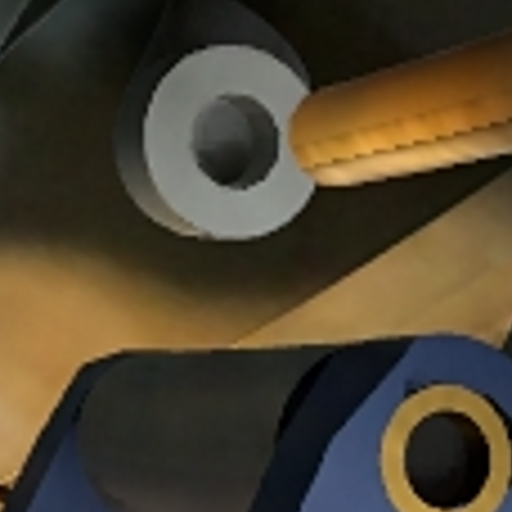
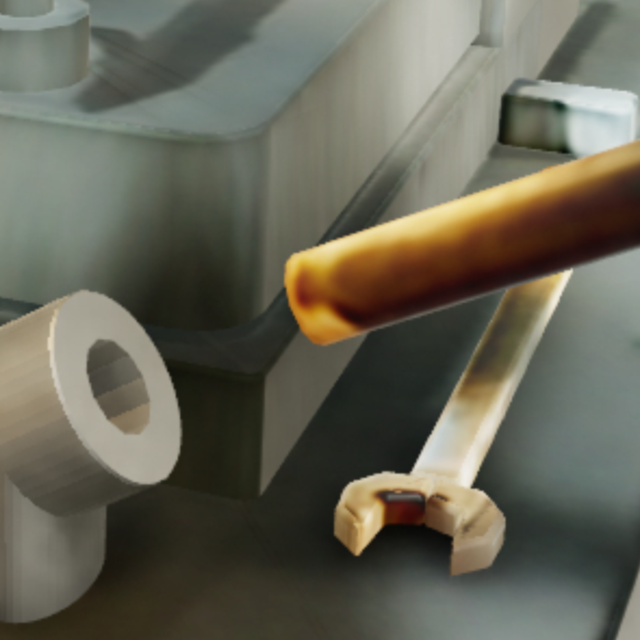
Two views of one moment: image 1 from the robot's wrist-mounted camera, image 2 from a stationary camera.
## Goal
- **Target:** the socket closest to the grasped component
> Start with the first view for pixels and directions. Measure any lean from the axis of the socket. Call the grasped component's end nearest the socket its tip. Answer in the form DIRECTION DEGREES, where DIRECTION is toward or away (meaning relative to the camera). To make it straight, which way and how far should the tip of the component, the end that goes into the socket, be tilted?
away 4
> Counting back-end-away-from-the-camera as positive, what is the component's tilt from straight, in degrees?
4 degrees
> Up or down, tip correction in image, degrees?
Up 4°
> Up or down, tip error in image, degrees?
Down 4°
